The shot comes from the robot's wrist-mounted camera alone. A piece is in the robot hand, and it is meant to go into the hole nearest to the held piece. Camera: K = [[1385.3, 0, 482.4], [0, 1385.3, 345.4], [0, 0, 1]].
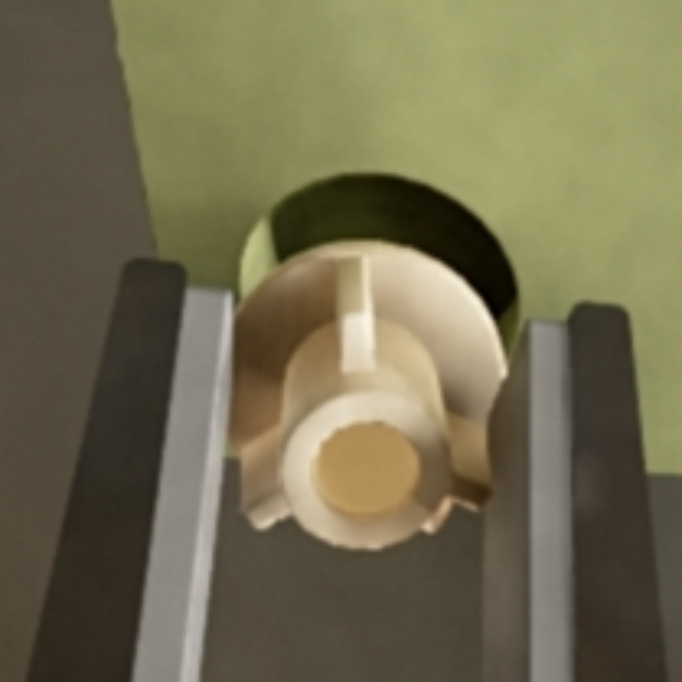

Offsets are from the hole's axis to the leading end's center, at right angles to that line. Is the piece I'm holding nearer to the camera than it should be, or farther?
It's farther than it should be.
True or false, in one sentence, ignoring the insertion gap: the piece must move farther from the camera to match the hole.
False, it must not move farther from the camera.
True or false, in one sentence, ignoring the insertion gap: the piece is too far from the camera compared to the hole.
True, it is too far from the camera.
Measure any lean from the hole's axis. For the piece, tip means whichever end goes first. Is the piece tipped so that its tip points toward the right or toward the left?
Its tip points toward the left.
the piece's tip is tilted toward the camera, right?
no
